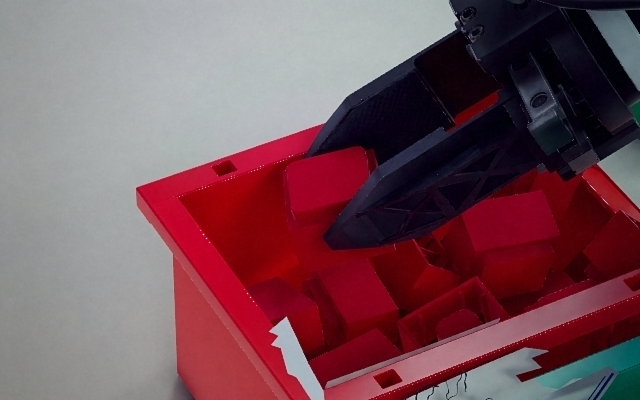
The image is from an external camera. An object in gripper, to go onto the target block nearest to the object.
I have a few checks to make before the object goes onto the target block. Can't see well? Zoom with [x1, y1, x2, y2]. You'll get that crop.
[160, 140, 420, 400]
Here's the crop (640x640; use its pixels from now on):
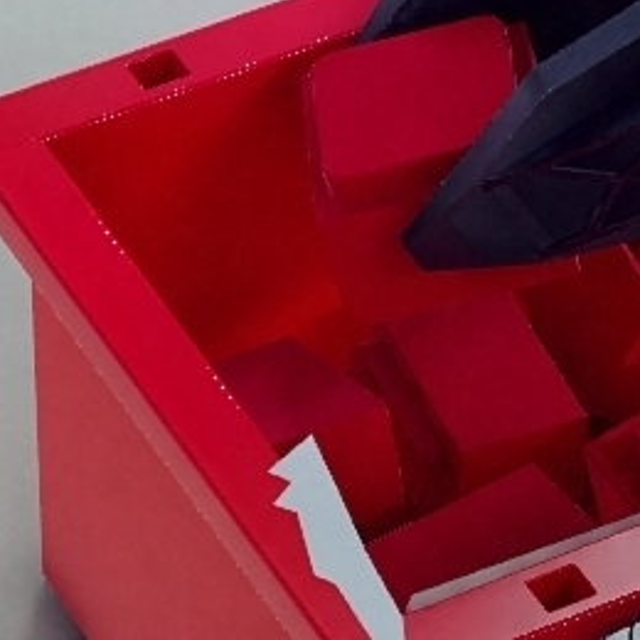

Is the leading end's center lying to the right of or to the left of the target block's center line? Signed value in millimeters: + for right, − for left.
-4

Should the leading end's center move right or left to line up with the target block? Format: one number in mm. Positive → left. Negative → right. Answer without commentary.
-4

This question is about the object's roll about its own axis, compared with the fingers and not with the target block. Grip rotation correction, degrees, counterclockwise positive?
+8°

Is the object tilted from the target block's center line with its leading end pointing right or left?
right

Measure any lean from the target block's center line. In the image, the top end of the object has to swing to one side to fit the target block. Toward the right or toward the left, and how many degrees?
Toward the right, 14°

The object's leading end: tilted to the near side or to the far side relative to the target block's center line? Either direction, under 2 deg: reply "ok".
ok

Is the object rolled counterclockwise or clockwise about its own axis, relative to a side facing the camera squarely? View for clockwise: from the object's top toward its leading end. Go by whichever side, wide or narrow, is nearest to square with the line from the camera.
clockwise

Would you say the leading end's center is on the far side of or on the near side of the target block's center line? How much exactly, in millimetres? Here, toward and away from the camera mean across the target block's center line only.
1 mm to the near side

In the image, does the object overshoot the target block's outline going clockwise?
Yes.

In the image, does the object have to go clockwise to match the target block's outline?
No.
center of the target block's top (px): (478, 360)
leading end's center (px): (454, 226)
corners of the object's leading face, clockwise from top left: (333, 180), (555, 125), (580, 274), (351, 329)
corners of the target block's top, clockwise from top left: (370, 304), (498, 269), (589, 416), (458, 454)
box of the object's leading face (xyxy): [333, 125, 580, 329]
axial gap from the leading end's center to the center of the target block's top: 25 mm
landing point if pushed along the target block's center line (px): (451, 362)
